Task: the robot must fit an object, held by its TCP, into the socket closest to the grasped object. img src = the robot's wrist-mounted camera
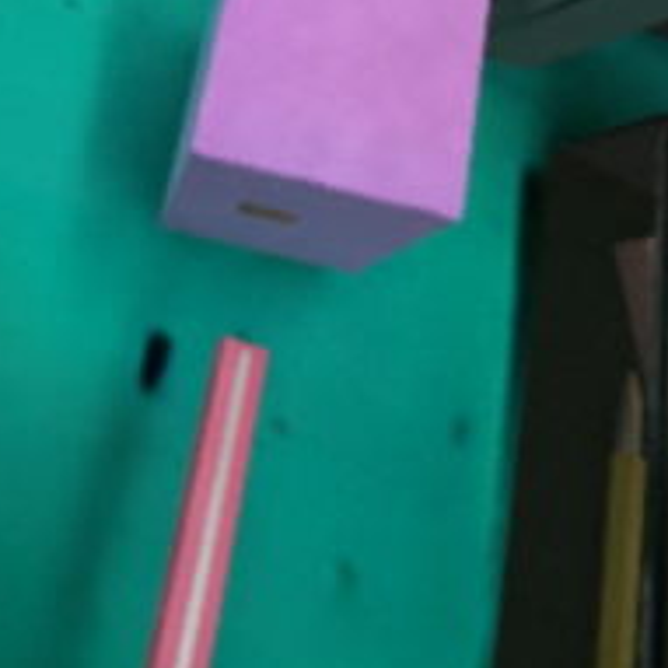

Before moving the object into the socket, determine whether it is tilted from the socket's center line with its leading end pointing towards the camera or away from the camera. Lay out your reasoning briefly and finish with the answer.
If it were straight, the object would be seen about 83° from end-on
It's seen about 70° from end-on
Its rear end leans 83 - 70 = 13° towards the camera, so its leading end points away from the camera
Answer: Away
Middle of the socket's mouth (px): [266, 213]
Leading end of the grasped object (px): [243, 345]
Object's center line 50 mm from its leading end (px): [191, 600]
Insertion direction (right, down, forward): [0.20, -0.93, 0.30]

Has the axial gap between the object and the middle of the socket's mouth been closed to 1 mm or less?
No
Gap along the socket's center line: 30.0 mm
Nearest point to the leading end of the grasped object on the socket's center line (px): [240, 345]
